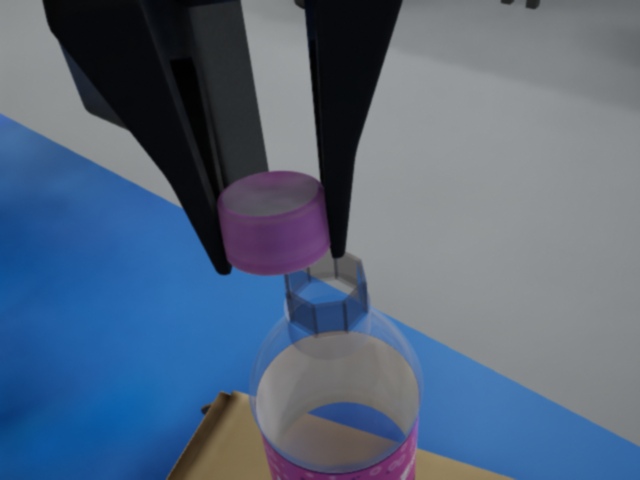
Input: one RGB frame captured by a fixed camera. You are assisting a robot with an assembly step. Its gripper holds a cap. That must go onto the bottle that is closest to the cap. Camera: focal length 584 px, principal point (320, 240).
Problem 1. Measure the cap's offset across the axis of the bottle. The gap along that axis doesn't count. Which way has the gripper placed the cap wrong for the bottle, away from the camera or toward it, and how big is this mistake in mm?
Away from the camera, 6.0 mm.

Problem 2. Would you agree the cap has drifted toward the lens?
No

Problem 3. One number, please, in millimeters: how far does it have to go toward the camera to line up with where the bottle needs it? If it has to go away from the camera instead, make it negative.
+6.0 mm

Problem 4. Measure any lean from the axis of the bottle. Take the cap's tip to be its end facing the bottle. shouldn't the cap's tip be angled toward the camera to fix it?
no

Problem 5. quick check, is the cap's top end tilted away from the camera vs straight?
yes

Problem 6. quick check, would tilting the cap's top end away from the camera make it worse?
yes

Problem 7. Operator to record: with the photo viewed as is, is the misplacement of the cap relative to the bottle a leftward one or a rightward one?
Leftward

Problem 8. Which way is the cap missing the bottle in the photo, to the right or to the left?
It's missing it to the left.

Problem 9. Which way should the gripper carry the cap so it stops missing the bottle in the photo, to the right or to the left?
It should carry it to the right.
